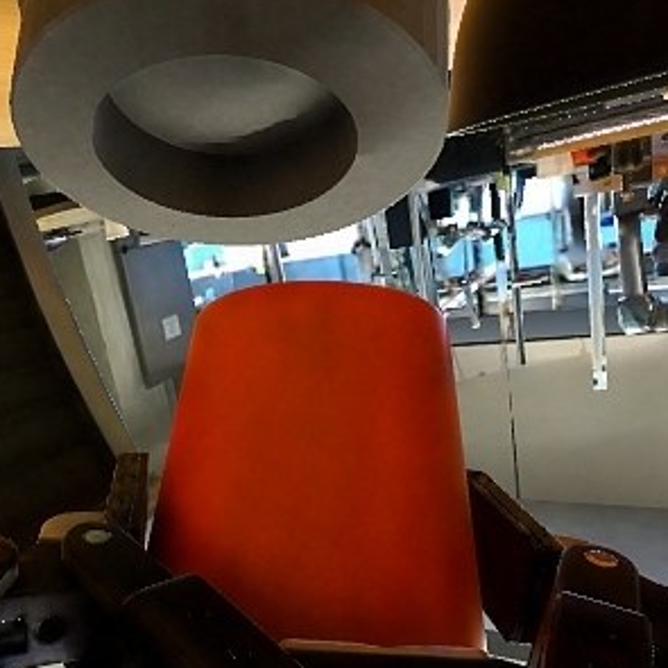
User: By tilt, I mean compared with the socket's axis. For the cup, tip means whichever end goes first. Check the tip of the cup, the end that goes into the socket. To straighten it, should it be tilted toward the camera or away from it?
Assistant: Away from it
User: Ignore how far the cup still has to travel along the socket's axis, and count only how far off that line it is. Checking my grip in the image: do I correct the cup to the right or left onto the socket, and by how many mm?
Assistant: Left, 25.6 mm
